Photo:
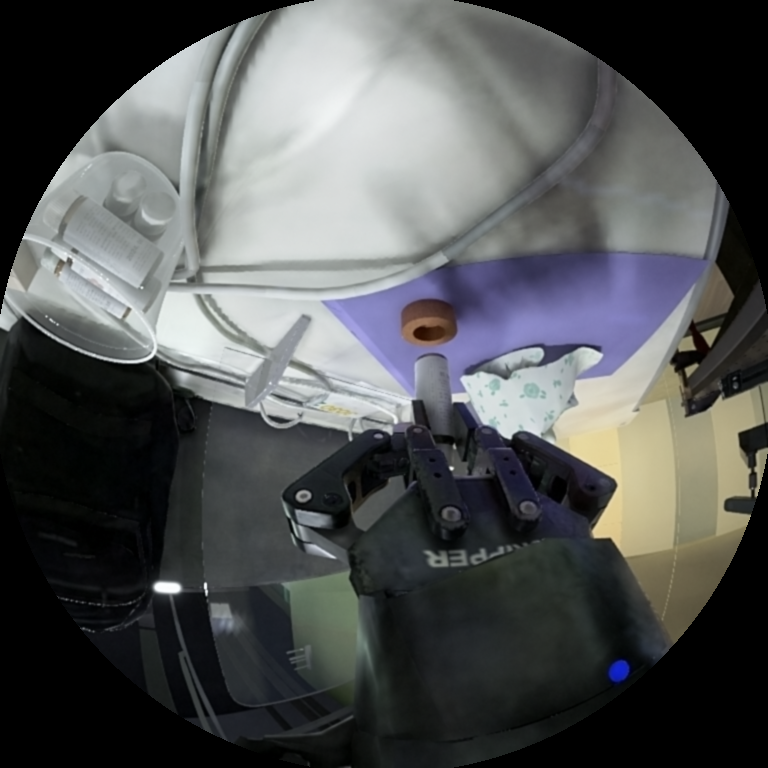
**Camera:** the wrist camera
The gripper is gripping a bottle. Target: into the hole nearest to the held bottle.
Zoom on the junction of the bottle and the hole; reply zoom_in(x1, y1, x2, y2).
zoom_in(320, 300, 520, 500)
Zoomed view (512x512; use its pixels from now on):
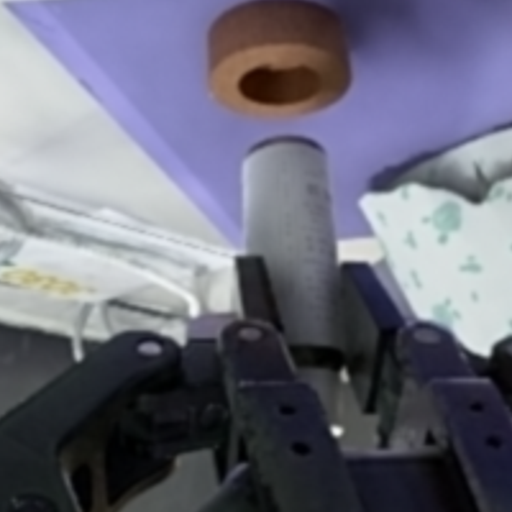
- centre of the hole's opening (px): [280, 85]
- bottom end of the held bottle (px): [285, 156]
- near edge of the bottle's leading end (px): [283, 131]
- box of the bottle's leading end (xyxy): [243, 132, 327, 178]
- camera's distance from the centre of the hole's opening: 20.4 cm
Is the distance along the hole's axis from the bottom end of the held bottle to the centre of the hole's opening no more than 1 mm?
no
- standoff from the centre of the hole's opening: 24.1 mm
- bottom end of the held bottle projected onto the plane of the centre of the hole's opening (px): [280, 81]
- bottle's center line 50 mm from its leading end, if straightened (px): [292, 336]
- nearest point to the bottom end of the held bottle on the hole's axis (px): [284, 159]
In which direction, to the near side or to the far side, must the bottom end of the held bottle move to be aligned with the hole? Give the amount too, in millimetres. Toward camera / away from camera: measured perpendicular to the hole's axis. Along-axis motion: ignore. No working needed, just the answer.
far side, 2.0 mm
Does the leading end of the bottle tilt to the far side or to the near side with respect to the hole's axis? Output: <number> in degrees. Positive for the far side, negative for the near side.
9.0
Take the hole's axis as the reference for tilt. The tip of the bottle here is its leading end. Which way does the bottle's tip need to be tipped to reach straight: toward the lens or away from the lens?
Toward the lens, by 9.0°.
